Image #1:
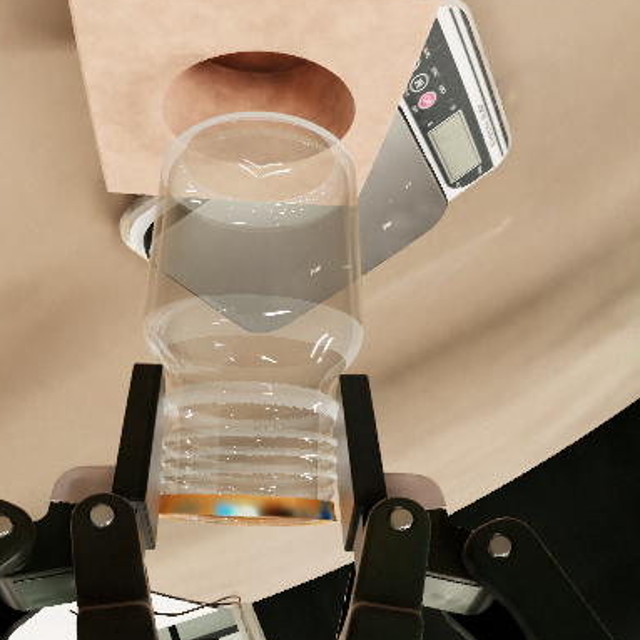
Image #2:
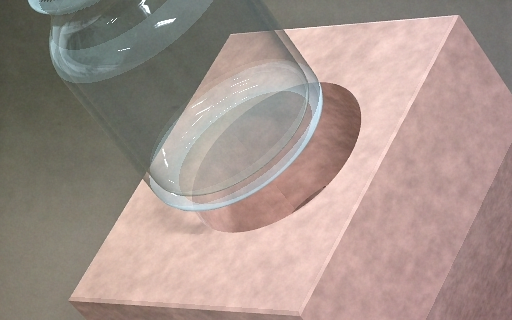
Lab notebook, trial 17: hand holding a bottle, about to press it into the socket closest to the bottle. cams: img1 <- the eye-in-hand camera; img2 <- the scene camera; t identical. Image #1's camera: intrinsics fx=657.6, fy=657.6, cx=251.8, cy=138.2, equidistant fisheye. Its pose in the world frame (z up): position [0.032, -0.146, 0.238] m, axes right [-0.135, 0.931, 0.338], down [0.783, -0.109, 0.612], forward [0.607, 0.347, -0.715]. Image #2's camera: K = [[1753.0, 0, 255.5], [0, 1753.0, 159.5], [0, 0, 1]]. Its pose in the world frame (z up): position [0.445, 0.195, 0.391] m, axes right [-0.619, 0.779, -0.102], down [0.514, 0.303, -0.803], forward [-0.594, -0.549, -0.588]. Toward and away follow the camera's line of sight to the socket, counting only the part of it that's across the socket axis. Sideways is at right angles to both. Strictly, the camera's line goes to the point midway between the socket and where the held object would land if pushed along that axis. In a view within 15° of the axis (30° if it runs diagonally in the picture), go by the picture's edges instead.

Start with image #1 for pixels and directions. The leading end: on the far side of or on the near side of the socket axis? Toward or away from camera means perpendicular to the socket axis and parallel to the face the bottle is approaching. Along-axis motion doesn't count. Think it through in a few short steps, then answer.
Image #1: leading end at (259, 162), socket at (258, 114)
Image #2: leading end at (244, 146), socket at (275, 155)
Let g be the gap along the axis, d the offset away from image #1's camera, and s the offset to the right in image #1
s ≈ 0.5 mm
In image #1 it looks 13.9 mm out along the axis: 0.81 g + 0.58 d = 13.9
In image #2 it looks 7.3 mm out along the axis: 0.83 g - 0.36 d - 0.42 s = 7.3
Solving: g = 12.1 mm, d = 7.1 mm
Answer: far side
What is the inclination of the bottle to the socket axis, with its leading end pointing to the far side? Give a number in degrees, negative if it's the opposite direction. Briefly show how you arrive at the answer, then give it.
Leading end at (259, 162)
50 mm back along its center line: (252, 326)
If it were straight, that would be at (256, 329)
The difference has a component of 2.8 px to the near side
At about 1.15 px/mm, that's 2.8 / 1.15 = 2.4 mm
Its back end leans asin(2.4 / 50) = 3° that way, so its leading end points to the far side
Answer: 3
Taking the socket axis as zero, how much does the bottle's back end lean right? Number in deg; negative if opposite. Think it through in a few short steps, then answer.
Leading end at (259, 162)
50 mm back along its center line: (252, 326)
If it were straight, that would be at (256, 329)
The difference has a component of 3.3 px left
At about 3.94 px/mm, that's 3.3 / 3.94 = 0.8 mm
Its back end leans asin(0.8 / 50) = 1° that way, so its leading end points right
Answer: -1
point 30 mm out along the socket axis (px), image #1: (256, 206)
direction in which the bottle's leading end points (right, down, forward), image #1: [0.04, -0.80, 0.59]
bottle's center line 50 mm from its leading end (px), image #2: (146, 16)
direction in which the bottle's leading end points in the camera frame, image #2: [0.52, 0.68, 0.51]
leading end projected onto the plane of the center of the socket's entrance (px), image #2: (267, 174)
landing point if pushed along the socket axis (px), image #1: (259, 128)
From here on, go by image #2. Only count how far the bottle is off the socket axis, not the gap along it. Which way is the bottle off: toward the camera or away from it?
Toward the camera, 4.9 mm.
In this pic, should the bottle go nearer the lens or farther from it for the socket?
Farther
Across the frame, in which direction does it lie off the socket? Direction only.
left
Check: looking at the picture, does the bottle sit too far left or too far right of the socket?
Too far left
